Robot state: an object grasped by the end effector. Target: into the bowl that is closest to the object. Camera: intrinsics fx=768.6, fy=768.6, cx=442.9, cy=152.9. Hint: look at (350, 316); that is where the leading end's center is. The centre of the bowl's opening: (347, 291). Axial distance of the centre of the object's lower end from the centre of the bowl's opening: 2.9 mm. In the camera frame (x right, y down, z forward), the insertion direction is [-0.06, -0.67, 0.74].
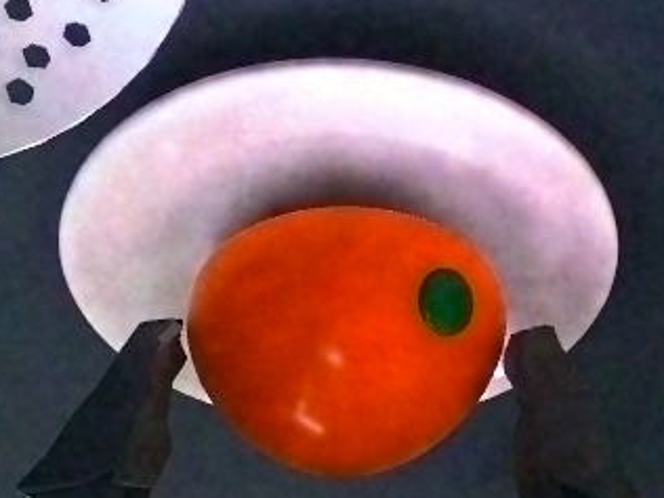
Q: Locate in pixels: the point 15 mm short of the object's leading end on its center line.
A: (346, 387)

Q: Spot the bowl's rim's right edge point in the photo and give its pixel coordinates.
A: (586, 296)

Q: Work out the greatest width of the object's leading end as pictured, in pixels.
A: 317

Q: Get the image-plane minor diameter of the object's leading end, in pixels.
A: 197

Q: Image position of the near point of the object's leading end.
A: (355, 204)

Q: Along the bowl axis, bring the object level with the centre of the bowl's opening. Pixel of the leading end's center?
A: (350, 303)

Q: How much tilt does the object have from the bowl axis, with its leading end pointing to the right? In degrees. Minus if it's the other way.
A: 0

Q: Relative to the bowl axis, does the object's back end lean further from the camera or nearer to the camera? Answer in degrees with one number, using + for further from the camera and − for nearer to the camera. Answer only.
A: -1

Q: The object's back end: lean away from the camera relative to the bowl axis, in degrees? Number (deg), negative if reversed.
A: -1

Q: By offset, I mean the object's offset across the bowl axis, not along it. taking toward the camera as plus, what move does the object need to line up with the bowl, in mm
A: +3.6 mm

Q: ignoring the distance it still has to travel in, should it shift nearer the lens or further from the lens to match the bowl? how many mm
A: nearer the lens, 3.6 mm
